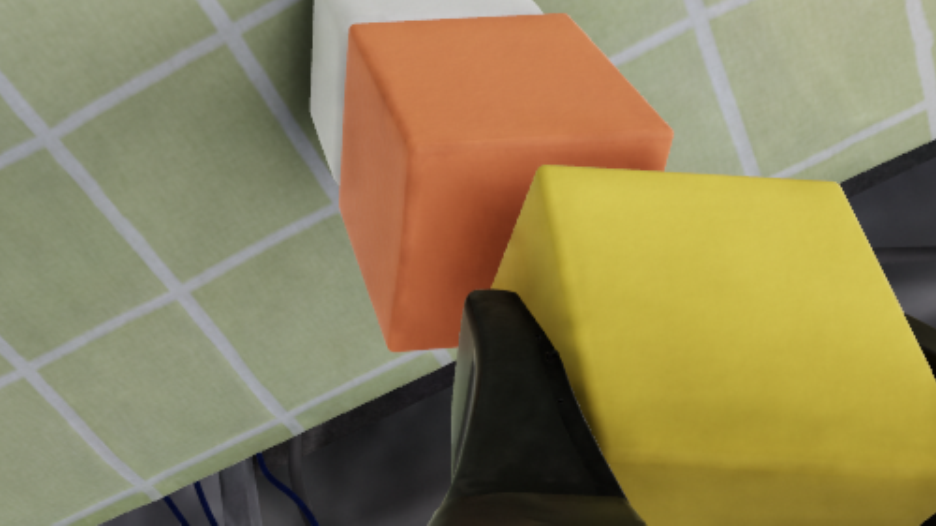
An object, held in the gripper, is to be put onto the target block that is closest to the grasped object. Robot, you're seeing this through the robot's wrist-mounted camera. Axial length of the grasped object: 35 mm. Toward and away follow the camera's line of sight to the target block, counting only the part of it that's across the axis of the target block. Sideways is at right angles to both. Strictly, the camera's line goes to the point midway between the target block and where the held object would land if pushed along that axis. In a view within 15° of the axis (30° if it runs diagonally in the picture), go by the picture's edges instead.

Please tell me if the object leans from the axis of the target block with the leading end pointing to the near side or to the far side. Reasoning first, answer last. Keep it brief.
If it were straight, the object would be seen about 48° from end-on
It's seen about 56° from end-on
Its tail end leans 56 - 48 = 8° to the far side, so its leading end points to the near side
Final answer: Near side
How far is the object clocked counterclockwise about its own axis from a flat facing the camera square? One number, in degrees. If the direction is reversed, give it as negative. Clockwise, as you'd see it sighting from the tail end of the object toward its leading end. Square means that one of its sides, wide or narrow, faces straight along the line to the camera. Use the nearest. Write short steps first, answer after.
Across its leading end, its midline runs from (502, 250) to (777, 265)
Square to the camera, that would run from (503, 287) to (789, 225)
So it's rolled about 27° clockwise
Final answer: -27
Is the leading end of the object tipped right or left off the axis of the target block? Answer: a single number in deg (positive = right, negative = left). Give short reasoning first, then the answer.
Leading end at (640, 257)
30 mm back along its center line: (708, 494)
If it were straight, that would be at (777, 451)
The difference has a component of 80.8 px left
At about 10.2 px/mm, that's 80.8 / 10.2 = 7.9 mm
Its tail end leans asin(7.9 / 30) = 15° that way, so its leading end points right
Final answer: 15
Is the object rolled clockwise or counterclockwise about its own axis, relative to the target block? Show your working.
Across its leading end, its midline runs from (502, 250) to (777, 265)
Matched to the target block, that would run from (501, 252) to (779, 263)
So it's rolled about 2° clockwise
Final answer: Clockwise
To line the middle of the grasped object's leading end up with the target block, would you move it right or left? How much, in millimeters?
Left, 11.6 mm
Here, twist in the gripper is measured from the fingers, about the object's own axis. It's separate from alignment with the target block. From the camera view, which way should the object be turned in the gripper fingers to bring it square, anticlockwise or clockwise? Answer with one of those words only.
anticlockwise
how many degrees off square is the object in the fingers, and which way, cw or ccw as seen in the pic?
3° cw
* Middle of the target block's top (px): (526, 250)
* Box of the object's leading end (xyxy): [474, 159, 841, 338]
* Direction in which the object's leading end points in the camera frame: [0.03, -0.72, 0.69]
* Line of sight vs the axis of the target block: 45°
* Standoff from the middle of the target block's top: 9.3 mm
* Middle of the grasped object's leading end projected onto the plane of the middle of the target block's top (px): (608, 213)
